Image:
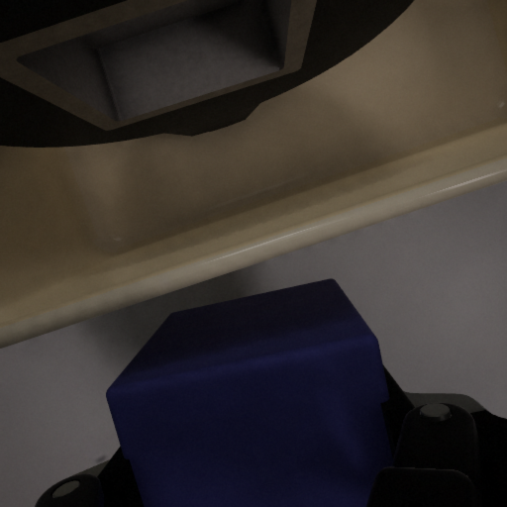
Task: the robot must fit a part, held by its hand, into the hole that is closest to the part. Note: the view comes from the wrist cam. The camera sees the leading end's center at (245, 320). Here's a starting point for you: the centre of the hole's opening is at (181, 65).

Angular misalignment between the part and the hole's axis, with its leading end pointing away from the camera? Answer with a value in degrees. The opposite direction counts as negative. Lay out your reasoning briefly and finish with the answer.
If it were straight, the part would be seen about 103° from end-on
It's seen about 106° from end-on
Its rear end leans 106 - 103 = 3° farther from the camera, so its leading end points closer to the camera
So: -3
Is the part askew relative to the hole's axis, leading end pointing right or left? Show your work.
Leading end at (245, 320)
50 mm back along its center line: (283, 480)
If it were straight, that would be at (294, 482)
The difference has a component of 9.8 px left
At about 3.43 px/mm, that's 9.8 / 3.43 = 2.9 mm
Its rear end leans asin(2.9 / 50) = 3° that way, so its leading end points right
So: right
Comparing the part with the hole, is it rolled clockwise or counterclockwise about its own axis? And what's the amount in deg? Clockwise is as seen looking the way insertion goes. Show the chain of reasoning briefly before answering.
Across its leading end, its midline runs from (143, 341) to (350, 298)
Matched to the hole, that would run from (142, 342) to (350, 297)
So it's rolled about 1° counterclockwise
So: counterclockwise, 1°
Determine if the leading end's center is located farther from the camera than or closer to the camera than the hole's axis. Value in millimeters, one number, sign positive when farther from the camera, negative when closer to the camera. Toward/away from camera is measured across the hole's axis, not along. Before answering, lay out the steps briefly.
Leading end at (245, 320), hole at (181, 65)
Gap along the axis ≈ 72.2 mm
Pushed straight in, it lands at (167, 64)
Its miss has a component of 4.9 px closer to the camera
Scale that way ≈ 1.49 px/mm
Offset = 4.9 / 1.49 = 3.3 mm
So: -3.3
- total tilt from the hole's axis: 4°
